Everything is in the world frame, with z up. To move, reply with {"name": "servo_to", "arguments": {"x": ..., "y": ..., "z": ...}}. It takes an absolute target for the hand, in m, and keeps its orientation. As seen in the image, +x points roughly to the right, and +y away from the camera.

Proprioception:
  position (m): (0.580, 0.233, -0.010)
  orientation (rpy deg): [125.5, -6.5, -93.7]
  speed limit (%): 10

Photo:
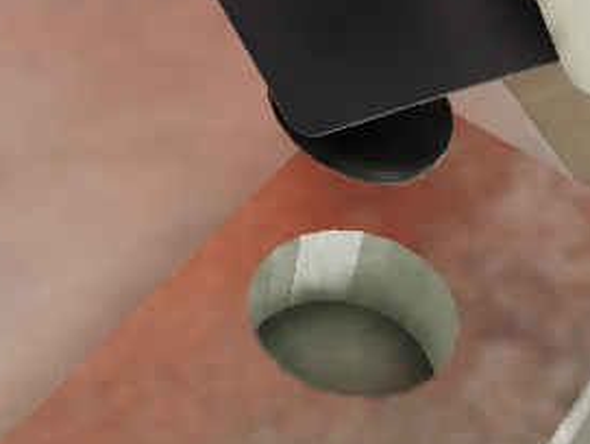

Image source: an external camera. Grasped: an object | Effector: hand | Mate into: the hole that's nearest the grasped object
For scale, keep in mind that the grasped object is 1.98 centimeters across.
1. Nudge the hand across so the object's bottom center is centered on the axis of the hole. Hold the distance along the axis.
{"name": "servo_to", "arguments": {"x": 0.583, "y": 0.222, "z": -0.010}}
